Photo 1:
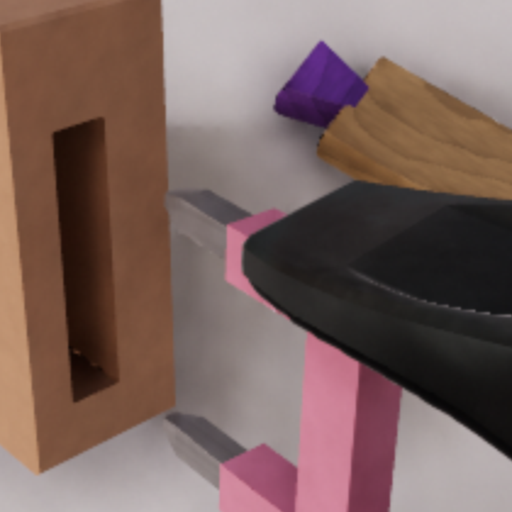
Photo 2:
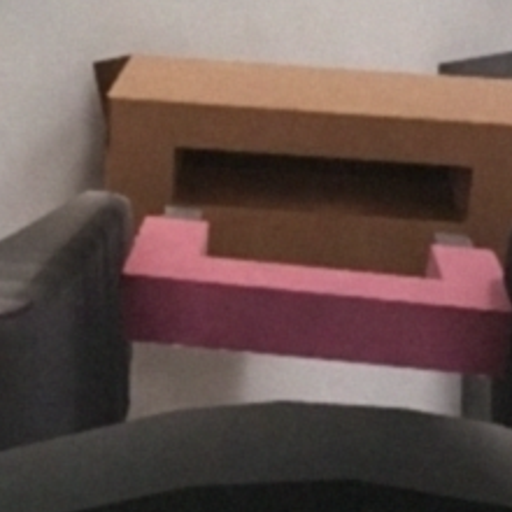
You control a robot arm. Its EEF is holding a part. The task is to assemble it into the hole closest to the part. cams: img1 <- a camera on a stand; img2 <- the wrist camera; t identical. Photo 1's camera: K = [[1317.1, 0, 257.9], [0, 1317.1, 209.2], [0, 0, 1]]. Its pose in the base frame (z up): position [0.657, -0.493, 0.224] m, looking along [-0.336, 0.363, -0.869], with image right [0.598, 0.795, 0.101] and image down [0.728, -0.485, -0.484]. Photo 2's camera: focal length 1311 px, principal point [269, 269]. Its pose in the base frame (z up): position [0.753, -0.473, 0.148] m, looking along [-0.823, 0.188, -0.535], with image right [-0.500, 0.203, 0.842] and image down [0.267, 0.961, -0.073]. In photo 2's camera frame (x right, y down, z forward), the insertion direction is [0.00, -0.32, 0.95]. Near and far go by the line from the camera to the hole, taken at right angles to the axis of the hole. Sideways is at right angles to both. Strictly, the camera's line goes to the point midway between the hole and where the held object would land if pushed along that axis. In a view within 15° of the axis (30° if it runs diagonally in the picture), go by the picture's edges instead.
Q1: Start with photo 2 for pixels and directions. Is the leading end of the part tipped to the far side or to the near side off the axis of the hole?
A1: Far side
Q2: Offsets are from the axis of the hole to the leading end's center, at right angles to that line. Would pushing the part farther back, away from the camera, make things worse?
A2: Yes
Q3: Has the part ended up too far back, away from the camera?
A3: Yes
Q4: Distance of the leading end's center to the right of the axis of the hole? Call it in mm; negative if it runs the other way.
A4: -1.7
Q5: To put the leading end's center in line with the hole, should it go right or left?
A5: Right
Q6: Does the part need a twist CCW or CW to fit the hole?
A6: It needs a 2° twist CCW.
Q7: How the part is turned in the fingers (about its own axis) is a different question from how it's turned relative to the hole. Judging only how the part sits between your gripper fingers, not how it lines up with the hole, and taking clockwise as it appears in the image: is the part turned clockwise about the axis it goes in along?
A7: Yes
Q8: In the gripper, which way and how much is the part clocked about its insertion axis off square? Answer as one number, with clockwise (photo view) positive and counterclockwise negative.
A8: 3°
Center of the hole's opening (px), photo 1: [87, 265]
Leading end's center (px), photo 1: [169, 313]
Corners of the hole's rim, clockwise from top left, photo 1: [51, 132], [104, 115], [119, 382], [72, 404]
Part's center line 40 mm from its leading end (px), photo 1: [374, 453]
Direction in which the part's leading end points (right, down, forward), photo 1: [-0.65, -0.36, 0.67]
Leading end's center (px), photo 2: [314, 228]
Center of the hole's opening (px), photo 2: [321, 185]
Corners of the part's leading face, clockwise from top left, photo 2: [175, 204], [456, 232], [453, 253], [173, 225]
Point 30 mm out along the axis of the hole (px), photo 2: [329, 246]
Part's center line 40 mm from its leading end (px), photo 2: [318, 326]
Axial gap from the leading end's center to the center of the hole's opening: 16.6 mm
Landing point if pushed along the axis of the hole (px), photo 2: [311, 196]
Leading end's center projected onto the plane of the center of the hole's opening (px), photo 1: [98, 269]
